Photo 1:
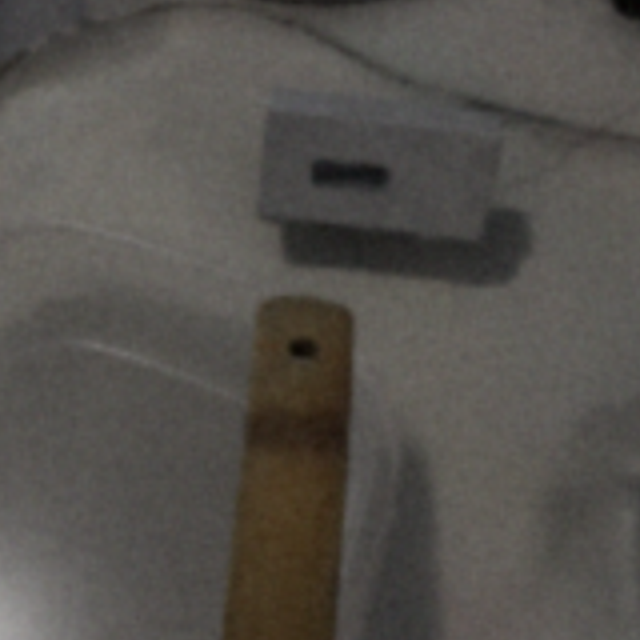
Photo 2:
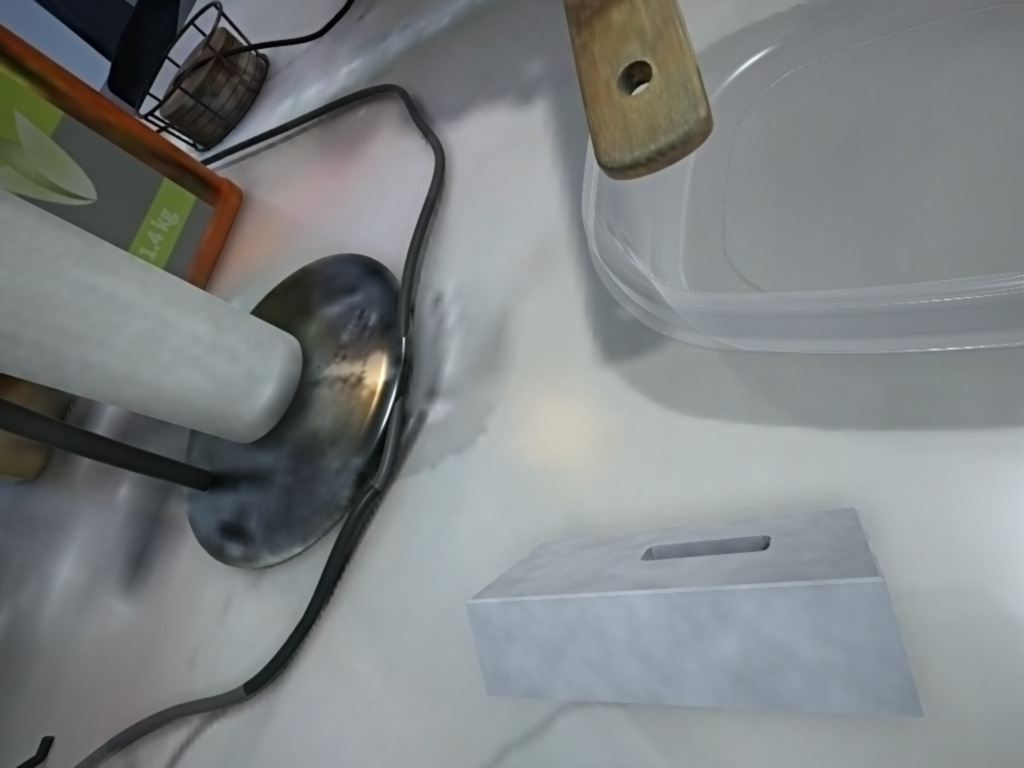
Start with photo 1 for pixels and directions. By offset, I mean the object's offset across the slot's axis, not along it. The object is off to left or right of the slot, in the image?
Left
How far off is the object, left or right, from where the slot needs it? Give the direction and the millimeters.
11.9 mm left
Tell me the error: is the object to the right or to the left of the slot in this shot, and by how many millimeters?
To the left, 11.9 millimeters
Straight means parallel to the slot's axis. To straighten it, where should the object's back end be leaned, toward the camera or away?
It should be leaned toward the camera.
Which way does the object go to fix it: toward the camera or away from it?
Away from the camera, 2.7 mm.
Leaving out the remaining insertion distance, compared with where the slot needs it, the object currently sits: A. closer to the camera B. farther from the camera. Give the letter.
A
